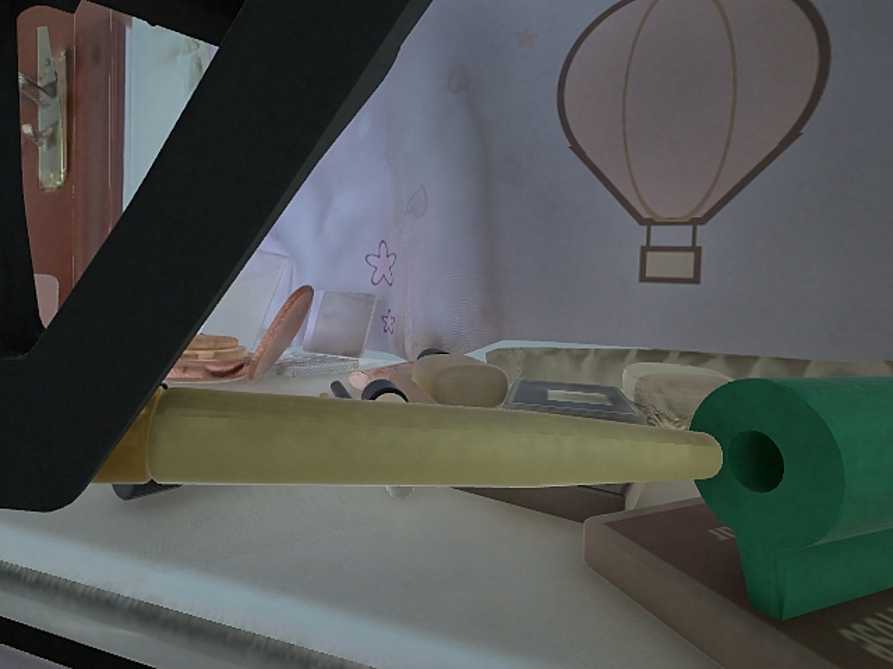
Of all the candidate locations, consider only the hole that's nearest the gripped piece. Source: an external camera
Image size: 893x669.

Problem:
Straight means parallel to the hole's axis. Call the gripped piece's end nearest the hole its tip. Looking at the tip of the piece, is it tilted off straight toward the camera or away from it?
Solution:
Toward
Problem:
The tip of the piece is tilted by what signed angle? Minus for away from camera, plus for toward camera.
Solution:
+3°
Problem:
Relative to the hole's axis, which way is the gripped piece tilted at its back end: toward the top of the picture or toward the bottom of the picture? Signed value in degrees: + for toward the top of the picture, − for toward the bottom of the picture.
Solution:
+6
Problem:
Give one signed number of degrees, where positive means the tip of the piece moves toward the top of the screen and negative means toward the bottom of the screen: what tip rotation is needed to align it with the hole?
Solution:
6
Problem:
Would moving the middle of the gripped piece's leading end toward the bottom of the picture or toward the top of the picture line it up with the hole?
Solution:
down
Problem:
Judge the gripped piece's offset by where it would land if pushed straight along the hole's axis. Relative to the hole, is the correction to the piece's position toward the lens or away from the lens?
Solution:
Away from the lens
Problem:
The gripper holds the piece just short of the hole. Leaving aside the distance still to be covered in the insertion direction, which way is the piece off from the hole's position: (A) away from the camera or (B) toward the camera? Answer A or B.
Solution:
B
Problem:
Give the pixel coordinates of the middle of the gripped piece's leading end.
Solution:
(709, 455)
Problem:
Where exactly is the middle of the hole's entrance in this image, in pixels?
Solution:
(754, 461)
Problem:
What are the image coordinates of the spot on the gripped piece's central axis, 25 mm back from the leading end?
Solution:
(576, 451)
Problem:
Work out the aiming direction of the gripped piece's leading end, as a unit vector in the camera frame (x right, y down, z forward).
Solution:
[0.95, 0.10, 0.31]
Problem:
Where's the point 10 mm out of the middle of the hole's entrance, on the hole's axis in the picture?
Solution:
(713, 465)
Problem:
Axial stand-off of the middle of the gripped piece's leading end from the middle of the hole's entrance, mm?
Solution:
12.4 mm
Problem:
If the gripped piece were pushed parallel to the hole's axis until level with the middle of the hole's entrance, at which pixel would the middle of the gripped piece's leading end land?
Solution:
(760, 450)
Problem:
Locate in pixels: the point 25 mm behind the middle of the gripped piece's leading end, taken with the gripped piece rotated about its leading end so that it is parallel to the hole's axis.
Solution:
(584, 467)
